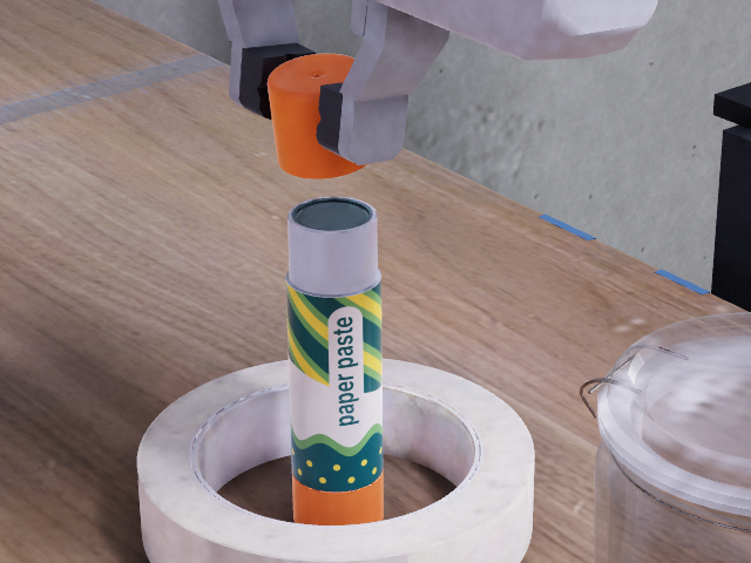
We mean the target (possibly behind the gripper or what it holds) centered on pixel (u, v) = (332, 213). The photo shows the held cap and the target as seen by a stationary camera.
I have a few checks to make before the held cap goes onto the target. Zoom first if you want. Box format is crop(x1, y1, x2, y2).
crop(220, 20, 520, 320)
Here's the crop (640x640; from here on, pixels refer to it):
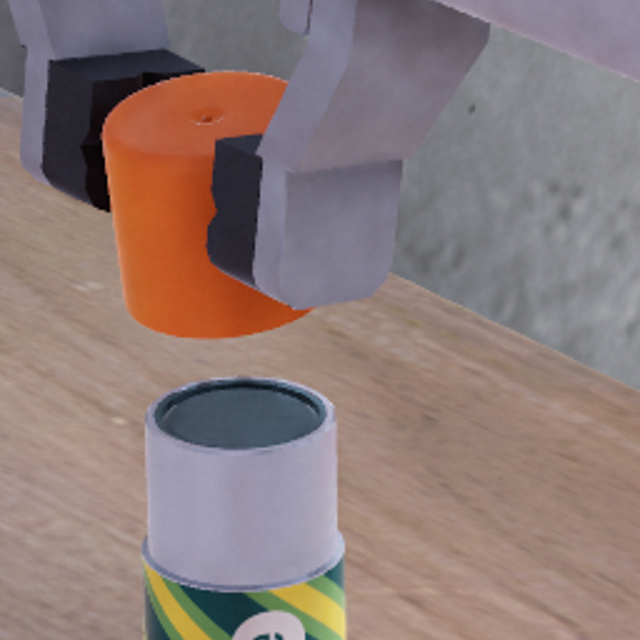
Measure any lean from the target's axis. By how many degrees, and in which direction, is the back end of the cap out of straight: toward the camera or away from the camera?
5.0°, toward the camera
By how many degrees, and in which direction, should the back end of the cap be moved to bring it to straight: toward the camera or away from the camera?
5.0°, away from the camera
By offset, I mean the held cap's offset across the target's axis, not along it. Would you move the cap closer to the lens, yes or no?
Yes
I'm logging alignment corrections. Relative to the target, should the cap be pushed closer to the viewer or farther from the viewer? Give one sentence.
It should be pushed closer to the viewer.
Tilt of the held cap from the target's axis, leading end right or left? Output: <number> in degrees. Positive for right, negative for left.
5.4
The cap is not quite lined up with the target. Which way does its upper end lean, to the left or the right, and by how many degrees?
To the left, 5.4°
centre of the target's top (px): [240, 413]
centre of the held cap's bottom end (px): [228, 288]
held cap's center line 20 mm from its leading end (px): [210, 145]
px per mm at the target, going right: 7.8
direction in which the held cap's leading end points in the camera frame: [0.10, 0.85, 0.52]
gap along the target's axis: 16.5 mm
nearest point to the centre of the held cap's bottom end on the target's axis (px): [237, 293]
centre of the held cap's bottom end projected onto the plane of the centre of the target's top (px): [231, 408]
